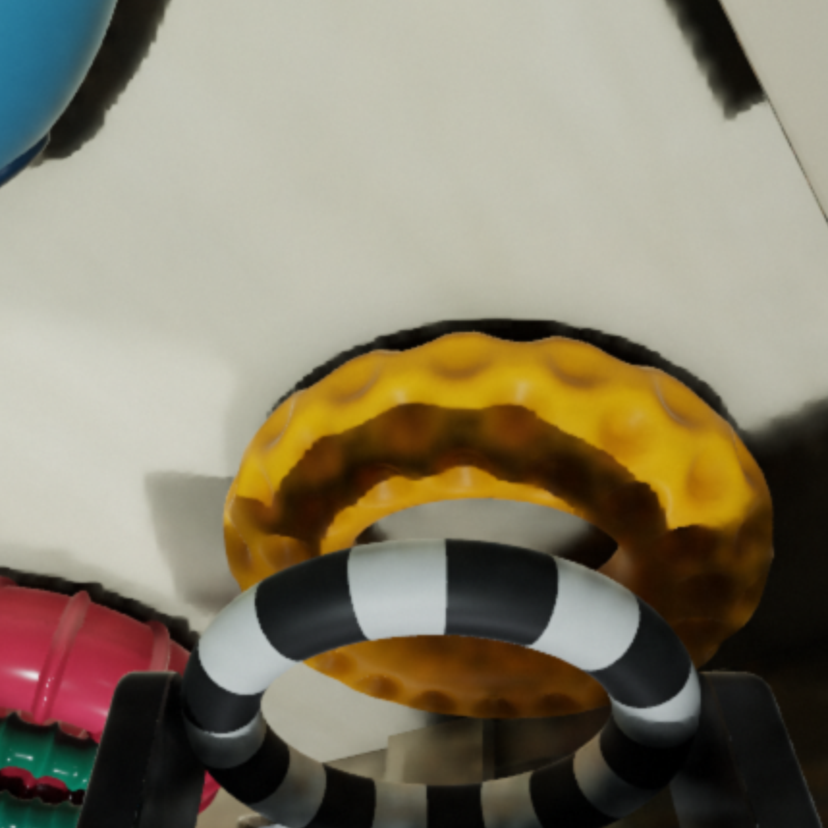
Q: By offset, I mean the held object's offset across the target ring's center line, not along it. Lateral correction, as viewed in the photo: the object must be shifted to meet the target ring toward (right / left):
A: Right

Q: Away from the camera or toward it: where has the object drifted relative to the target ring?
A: Toward it

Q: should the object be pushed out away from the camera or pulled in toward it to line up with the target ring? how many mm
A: pushed out away from the camera, 21.0 mm

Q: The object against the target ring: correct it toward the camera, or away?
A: away

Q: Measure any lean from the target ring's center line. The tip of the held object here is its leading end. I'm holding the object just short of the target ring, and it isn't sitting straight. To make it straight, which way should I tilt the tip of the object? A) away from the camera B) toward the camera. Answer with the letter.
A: B

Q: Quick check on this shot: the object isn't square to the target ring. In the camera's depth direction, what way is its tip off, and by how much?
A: Away from the camera, 5°

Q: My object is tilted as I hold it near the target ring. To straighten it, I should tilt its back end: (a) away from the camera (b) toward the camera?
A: a

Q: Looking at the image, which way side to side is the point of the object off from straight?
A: Left

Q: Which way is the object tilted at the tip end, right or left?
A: Left

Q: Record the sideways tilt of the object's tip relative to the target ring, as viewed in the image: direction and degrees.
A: Left, 5°
